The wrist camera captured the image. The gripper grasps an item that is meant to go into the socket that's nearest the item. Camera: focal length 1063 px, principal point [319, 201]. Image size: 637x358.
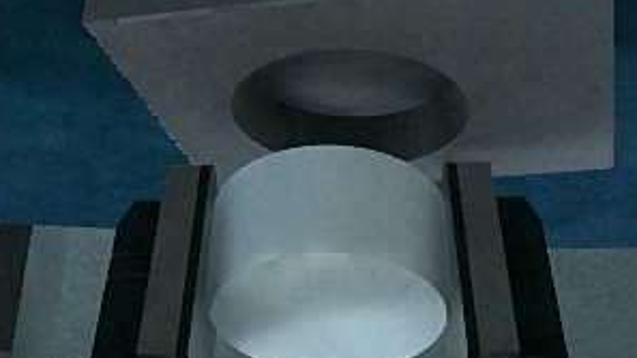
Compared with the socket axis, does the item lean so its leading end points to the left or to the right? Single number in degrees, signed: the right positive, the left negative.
-1
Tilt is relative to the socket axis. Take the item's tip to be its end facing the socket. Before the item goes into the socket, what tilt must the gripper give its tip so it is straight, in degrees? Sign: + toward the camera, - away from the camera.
+12°
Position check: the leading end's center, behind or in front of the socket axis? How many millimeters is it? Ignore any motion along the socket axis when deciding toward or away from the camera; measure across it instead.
in front, 0.7 mm
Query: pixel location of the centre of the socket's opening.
[349, 114]
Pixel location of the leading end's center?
[330, 219]
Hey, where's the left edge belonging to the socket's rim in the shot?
[230, 110]
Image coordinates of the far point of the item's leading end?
[329, 282]
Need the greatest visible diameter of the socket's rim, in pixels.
239 px
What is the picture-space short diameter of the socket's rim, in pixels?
118 px
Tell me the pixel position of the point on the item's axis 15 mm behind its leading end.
[328, 303]
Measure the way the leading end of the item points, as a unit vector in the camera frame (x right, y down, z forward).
[0.02, -0.80, 0.60]
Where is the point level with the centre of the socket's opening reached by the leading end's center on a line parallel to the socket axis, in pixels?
[334, 111]
